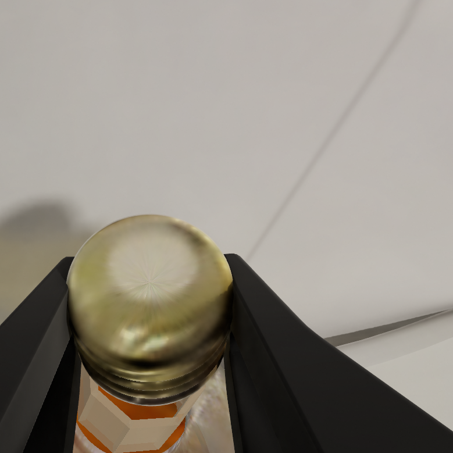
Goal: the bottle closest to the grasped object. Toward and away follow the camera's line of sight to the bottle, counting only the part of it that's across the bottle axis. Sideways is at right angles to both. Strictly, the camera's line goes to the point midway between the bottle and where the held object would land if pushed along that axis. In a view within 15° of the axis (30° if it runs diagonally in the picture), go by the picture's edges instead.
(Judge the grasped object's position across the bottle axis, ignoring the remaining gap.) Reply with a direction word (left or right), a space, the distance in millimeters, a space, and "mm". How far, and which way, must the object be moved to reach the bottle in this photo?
right 2.9 mm

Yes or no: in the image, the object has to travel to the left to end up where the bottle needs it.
No

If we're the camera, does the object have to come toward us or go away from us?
toward us

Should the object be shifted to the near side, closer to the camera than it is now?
Yes

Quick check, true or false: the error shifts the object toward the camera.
False

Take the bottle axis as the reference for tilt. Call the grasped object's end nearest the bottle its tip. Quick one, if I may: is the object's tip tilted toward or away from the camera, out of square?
Away

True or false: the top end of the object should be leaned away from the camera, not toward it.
True

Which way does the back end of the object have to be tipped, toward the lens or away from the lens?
Away from the lens

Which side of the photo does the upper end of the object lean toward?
The left.

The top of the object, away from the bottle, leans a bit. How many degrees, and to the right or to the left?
9° to the left
